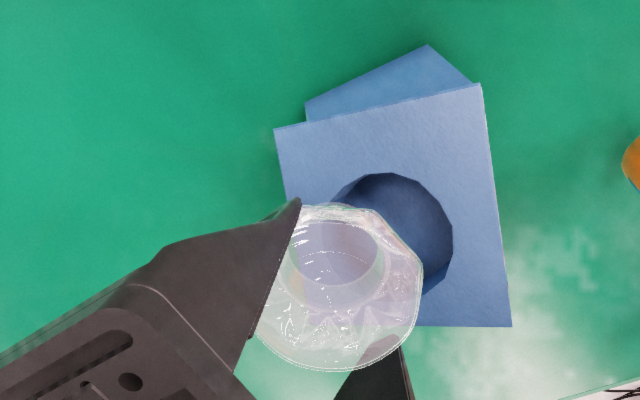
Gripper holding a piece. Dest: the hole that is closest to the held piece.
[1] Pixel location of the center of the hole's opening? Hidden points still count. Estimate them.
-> [383, 239]
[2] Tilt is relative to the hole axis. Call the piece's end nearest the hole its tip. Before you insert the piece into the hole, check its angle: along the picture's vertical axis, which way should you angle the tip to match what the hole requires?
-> Down
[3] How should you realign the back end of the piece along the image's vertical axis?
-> Tilt it up
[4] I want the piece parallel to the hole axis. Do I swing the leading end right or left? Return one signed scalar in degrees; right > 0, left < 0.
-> 20
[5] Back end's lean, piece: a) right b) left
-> a
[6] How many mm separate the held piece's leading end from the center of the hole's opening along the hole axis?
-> 8.5 mm
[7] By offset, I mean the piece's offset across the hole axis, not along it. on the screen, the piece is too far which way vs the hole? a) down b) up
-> a
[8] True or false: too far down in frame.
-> True
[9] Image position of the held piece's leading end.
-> [332, 246]
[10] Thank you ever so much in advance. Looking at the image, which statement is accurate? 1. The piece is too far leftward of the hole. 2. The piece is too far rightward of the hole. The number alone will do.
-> 1
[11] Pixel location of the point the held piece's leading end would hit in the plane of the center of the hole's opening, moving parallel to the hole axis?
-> [339, 241]
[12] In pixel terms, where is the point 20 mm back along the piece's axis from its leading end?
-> [331, 269]
